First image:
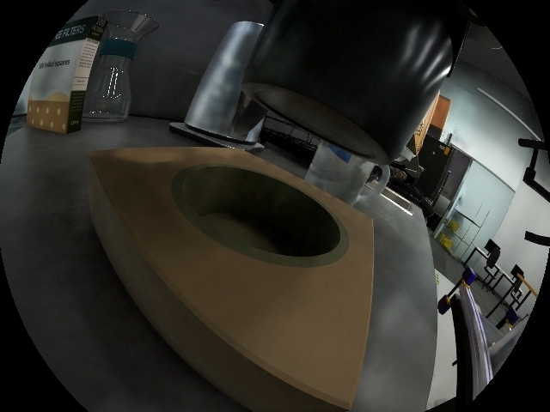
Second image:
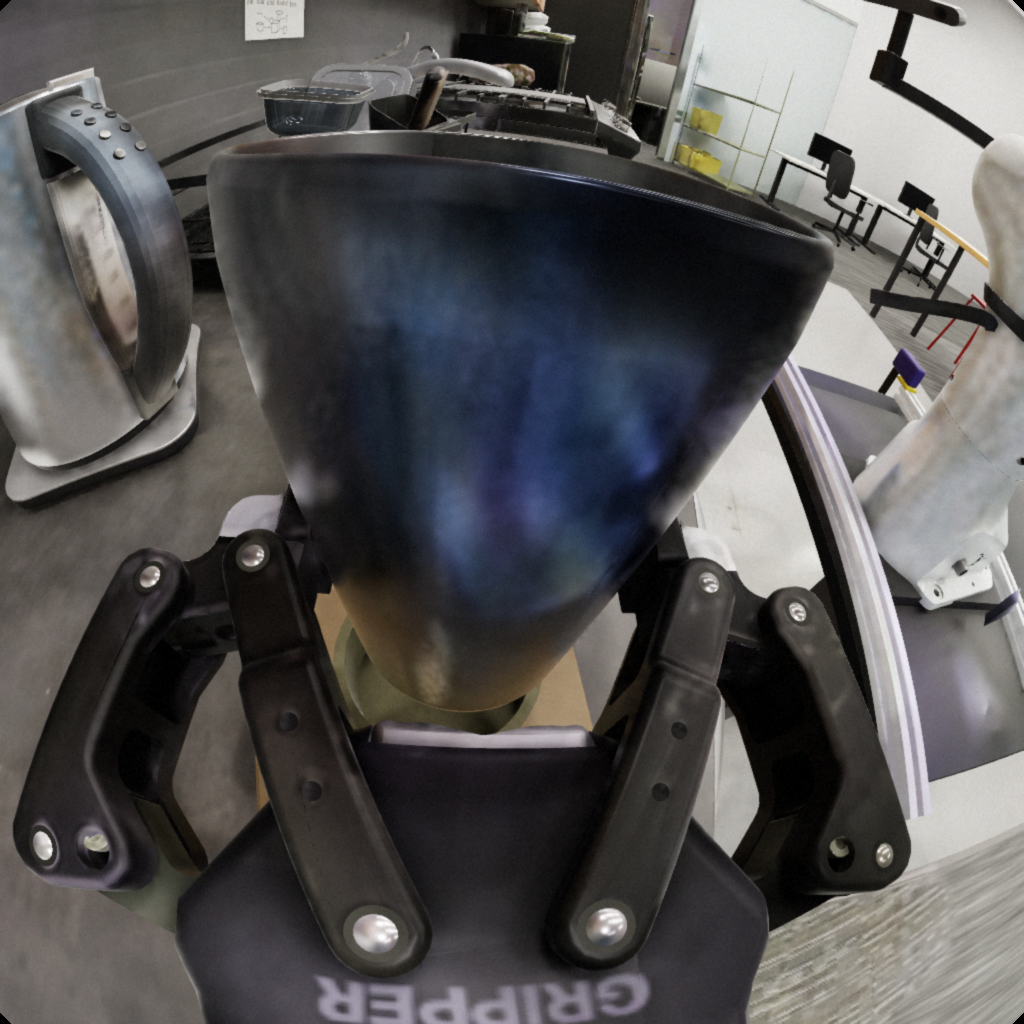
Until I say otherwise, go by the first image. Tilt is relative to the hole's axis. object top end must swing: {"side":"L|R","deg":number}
{"side":"L","deg":5}
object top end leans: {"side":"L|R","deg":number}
{"side":"R","deg":5}
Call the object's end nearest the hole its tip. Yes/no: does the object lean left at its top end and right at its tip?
no
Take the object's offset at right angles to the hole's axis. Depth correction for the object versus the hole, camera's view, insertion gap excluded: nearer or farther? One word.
farther
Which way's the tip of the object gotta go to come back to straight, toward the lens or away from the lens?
Away
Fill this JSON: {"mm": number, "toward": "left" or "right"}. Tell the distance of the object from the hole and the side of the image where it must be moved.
{"mm": 6.4, "toward": "left"}
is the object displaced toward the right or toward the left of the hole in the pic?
toward the right
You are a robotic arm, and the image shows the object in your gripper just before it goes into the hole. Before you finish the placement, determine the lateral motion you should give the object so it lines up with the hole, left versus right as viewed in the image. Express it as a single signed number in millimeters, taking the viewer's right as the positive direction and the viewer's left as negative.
-6.4 mm
